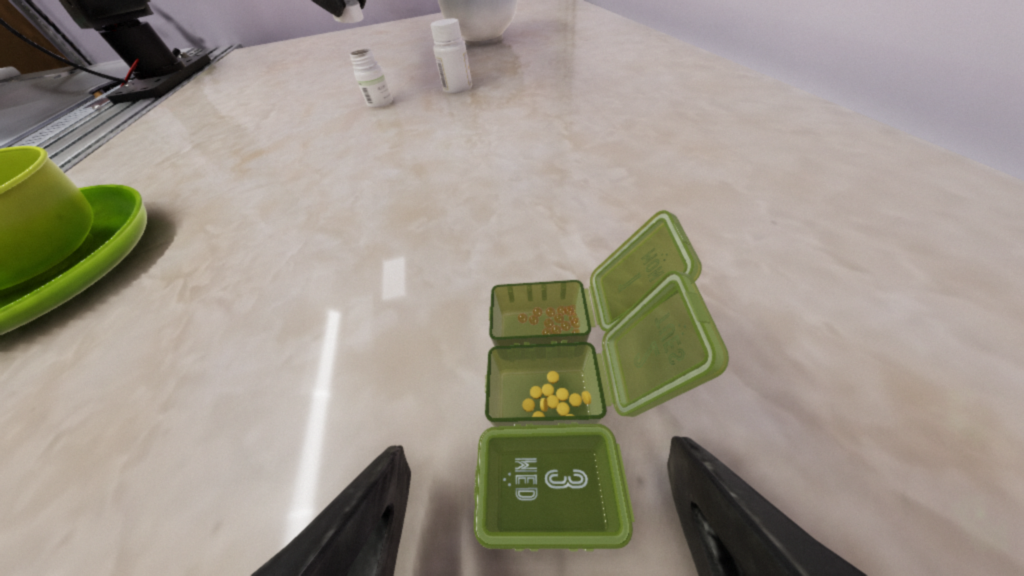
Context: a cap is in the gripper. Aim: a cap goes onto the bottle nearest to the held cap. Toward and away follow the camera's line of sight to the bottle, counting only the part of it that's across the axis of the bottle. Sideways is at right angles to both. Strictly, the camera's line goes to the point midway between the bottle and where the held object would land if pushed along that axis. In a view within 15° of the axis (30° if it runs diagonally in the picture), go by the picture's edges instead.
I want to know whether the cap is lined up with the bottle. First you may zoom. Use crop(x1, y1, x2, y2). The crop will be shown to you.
crop(310, 0, 410, 100)
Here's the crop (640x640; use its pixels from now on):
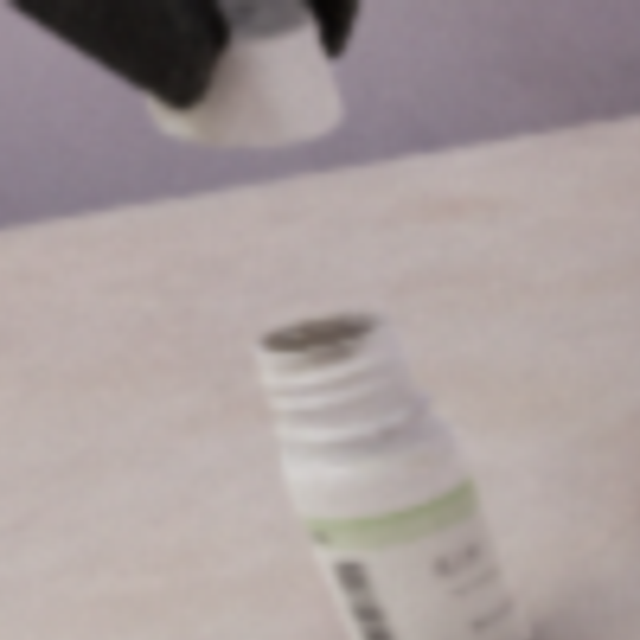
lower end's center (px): [249, 117]
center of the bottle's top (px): [321, 332]
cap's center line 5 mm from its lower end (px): [236, 72]
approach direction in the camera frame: [0.10, 0.62, 0.78]
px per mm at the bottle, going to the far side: 1.5
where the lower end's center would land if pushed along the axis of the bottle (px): [334, 332]

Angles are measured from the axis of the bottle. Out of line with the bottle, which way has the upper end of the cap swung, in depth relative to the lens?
Toward the lens

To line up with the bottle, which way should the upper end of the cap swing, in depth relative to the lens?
Away from the lens

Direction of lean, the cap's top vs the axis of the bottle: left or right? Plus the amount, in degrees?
right, 6°

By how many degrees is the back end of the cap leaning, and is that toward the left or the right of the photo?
6°, toward the right.

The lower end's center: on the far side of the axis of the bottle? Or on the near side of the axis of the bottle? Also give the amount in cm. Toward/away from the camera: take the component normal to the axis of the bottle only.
Unclear from this view: probably between 0.6 cm to the near side and 1.2 cm to the far side. A closer look or another angle would help.
